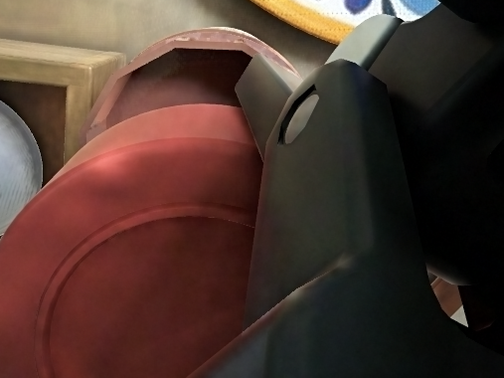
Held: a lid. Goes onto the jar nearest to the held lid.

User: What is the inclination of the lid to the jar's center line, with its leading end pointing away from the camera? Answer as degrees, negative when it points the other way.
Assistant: -1.0

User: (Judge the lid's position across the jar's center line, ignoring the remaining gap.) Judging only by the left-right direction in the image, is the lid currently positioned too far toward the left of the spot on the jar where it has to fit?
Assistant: No

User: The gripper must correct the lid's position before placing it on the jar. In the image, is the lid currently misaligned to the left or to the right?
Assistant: To the right

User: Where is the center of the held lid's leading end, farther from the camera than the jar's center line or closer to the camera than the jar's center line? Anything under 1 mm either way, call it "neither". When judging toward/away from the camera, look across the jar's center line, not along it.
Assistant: farther

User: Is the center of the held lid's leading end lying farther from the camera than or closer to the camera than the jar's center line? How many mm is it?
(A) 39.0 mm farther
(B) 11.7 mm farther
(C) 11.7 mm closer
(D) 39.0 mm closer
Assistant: B

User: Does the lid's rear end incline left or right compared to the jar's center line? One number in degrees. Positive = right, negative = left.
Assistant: -0.6
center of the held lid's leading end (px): (207, 273)
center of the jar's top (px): (207, 167)
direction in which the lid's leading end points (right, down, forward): [-0.04, -0.25, 0.97]
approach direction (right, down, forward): [-0.05, -0.24, 0.97]
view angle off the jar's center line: 17.1°
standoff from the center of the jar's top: 20.1 mm
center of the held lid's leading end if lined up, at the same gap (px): (200, 204)
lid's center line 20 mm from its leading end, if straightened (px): (199, 351)
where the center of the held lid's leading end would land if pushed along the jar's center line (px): (212, 224)
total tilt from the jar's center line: 1.2°
